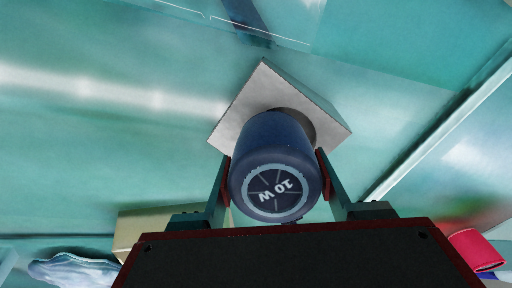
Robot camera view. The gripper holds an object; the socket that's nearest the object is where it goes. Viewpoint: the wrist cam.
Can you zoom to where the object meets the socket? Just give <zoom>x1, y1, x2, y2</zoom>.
<zoom>180, 60, 330, 210</zoom>
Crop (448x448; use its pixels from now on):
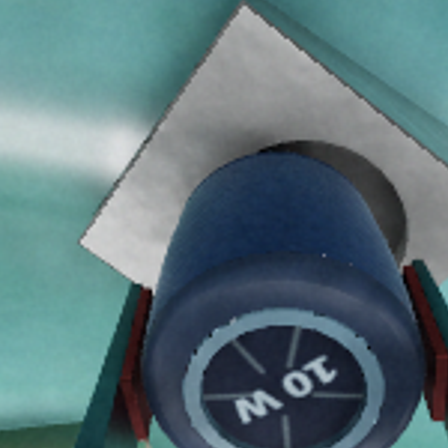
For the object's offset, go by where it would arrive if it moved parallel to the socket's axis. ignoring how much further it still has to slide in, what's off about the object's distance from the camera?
it's too far
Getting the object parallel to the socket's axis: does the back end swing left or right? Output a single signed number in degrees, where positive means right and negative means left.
-8
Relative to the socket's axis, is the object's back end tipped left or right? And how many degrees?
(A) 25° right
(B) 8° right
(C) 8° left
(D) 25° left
B
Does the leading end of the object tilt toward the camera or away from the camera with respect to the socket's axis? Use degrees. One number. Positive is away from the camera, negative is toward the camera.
2
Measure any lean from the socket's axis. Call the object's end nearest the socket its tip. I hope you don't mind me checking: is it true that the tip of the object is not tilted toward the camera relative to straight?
Yes
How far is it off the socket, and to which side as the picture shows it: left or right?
11 mm to the left
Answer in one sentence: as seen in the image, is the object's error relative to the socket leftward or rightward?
Its error is leftward.
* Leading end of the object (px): (274, 244)
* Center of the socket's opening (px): (305, 236)
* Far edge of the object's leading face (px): (258, 325)
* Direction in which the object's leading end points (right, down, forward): [0.04, -0.44, 0.90]
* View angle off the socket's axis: 26°
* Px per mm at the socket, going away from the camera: 2.3
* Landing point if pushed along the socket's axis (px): (276, 236)
